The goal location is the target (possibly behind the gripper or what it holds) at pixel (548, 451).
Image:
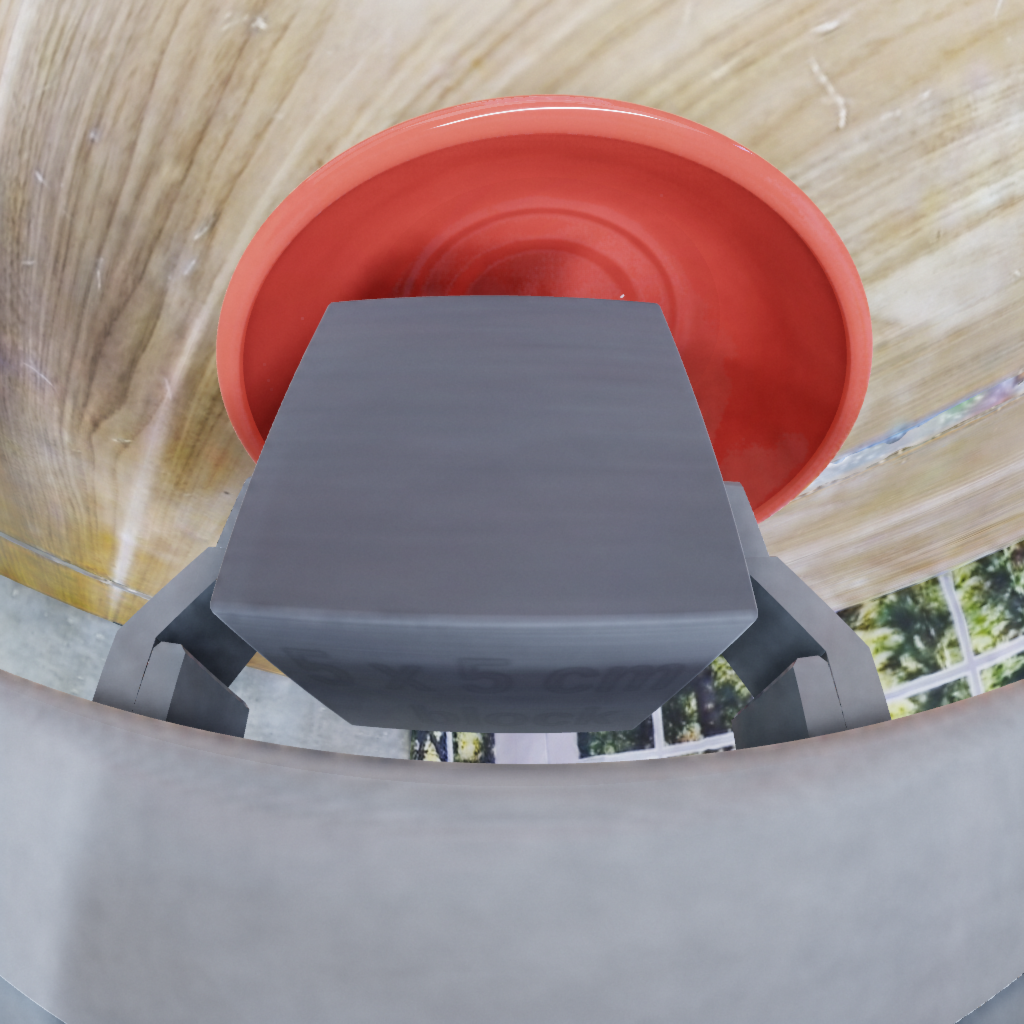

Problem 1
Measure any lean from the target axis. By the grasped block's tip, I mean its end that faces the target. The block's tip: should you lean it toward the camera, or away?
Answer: toward
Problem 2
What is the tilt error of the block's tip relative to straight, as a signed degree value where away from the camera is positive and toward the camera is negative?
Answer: +5°
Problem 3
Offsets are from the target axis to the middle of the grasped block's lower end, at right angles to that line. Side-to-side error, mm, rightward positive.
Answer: -11.6 mm
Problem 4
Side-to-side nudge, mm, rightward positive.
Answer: 11.6 mm
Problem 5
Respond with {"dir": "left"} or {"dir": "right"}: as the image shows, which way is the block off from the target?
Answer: {"dir": "left"}
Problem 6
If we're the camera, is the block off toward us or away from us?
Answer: toward us
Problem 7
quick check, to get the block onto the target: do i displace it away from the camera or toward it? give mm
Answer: away from the camera, 26.1 mm
